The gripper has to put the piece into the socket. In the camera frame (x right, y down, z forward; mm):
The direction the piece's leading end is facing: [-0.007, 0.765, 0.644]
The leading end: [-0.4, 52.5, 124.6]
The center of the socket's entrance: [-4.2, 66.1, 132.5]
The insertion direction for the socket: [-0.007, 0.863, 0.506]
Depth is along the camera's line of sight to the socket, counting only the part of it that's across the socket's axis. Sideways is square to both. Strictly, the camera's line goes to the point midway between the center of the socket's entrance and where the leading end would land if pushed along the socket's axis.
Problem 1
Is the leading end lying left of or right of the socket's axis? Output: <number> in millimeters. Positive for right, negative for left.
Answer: 3.7
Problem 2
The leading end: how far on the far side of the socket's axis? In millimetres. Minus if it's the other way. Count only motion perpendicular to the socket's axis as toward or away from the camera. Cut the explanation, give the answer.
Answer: 0.0
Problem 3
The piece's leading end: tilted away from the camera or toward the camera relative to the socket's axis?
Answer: away
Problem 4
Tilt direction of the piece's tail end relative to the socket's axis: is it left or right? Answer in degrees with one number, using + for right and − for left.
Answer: 0
